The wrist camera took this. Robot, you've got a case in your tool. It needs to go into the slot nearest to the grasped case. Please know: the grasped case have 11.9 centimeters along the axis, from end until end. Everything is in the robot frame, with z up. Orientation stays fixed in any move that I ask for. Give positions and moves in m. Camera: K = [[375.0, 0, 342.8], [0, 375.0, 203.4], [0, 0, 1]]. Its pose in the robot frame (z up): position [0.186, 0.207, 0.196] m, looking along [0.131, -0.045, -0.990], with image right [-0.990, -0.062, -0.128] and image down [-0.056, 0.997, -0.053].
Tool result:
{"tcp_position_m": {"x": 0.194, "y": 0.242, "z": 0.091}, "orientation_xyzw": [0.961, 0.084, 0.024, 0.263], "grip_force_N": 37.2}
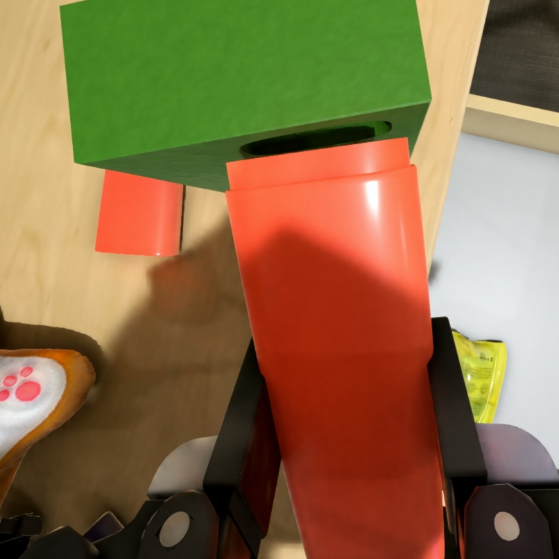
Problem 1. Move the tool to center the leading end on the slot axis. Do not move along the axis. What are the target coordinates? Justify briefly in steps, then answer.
Now at {"x": 0.194, "y": 0.242, "z": 0.091}
Move by {"x": 0.003, "y": 0.001, "z": -0.023}
x: 0.194 + 0.003 = 0.197
y: 0.242 + 0.001 = 0.243
z: 0.091 - 0.023 = 0.068
Answer: {"x": 0.197, "y": 0.243, "z": 0.068}
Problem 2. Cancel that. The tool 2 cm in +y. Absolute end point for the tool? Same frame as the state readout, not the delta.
{"x": 0.194, "y": 0.262, "z": 0.091}
